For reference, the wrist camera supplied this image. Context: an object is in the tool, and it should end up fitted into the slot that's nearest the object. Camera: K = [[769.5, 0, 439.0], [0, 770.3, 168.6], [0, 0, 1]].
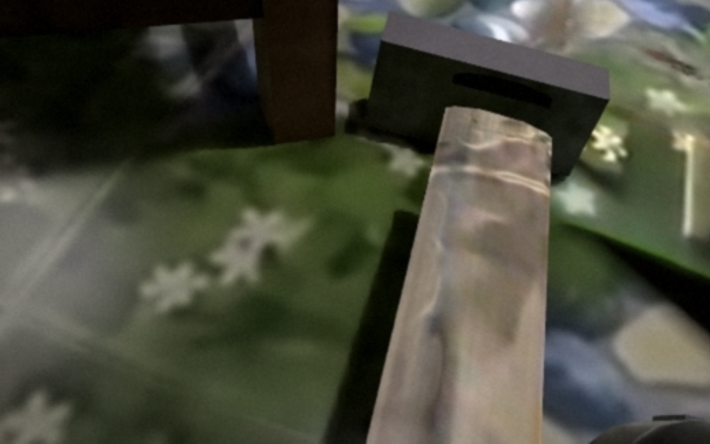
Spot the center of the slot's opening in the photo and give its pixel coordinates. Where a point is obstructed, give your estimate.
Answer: (503, 87)
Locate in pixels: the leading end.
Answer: (498, 123)
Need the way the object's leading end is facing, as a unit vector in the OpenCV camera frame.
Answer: [0.13, -0.58, 0.81]
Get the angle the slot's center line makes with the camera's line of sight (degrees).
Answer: 40
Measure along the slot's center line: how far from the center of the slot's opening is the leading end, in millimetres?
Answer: 38 mm
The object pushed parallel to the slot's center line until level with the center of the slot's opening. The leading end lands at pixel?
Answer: (504, 66)
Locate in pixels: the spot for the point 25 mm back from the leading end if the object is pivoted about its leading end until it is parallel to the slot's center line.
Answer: (494, 166)
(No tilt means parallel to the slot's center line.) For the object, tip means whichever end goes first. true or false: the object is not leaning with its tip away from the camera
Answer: false
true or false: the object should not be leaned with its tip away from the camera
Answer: true
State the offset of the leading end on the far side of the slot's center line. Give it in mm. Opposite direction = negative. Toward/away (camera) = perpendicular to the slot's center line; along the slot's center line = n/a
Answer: -13
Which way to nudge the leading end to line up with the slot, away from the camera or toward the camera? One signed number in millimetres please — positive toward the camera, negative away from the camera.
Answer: -13
